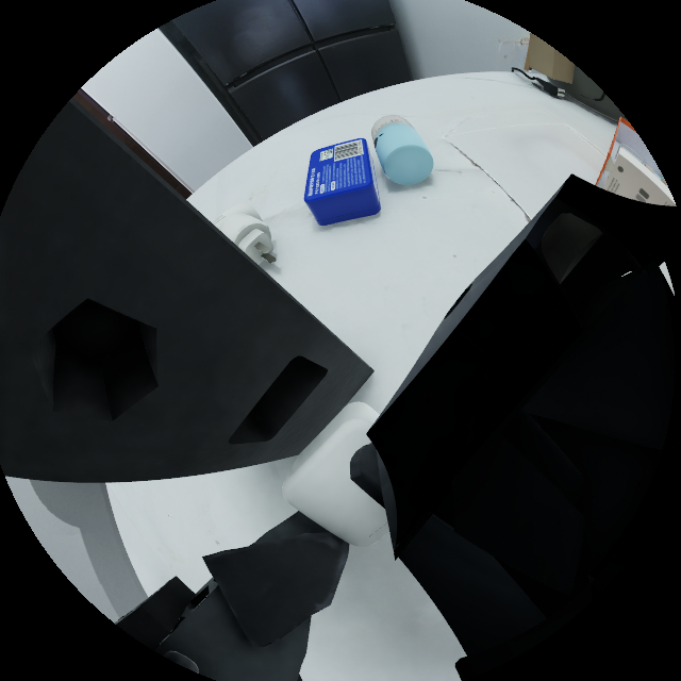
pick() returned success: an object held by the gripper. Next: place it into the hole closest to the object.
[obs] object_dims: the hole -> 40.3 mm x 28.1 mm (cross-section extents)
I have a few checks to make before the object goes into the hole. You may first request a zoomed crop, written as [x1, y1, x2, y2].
[170, 330, 390, 550]
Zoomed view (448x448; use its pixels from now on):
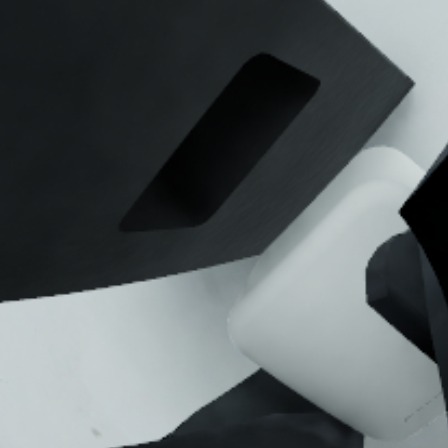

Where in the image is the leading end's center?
[298, 227]

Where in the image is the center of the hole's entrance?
[224, 154]

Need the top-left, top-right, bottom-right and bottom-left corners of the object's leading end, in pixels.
[369, 138], [365, 177], [215, 326], [253, 259]

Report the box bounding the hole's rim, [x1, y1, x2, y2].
[111, 47, 325, 233]

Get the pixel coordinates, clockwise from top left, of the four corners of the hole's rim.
[257, 47], [325, 82], [204, 225], [111, 233]

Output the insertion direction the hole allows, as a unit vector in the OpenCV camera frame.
[-0.70, -0.57, 0.43]

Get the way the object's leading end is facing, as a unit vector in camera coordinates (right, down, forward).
[-0.75, -0.66, 0.06]

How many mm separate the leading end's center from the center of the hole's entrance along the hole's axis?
18.5 mm

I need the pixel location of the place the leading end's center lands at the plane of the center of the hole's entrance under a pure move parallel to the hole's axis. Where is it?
[228, 152]

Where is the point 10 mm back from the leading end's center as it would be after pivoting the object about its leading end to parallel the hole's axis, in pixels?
[341, 270]

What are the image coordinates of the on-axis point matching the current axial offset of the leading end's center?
[294, 229]

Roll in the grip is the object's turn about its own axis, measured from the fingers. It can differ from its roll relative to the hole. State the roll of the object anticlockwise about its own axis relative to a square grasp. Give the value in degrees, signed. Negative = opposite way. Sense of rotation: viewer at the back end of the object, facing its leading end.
0

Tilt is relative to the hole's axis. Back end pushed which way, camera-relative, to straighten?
Toward the camera.

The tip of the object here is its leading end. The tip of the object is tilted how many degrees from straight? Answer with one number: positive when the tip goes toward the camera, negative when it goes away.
+21°

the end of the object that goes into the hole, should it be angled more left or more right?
right

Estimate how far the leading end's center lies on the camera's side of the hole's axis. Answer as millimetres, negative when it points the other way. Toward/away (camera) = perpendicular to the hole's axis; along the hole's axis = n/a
-0.7
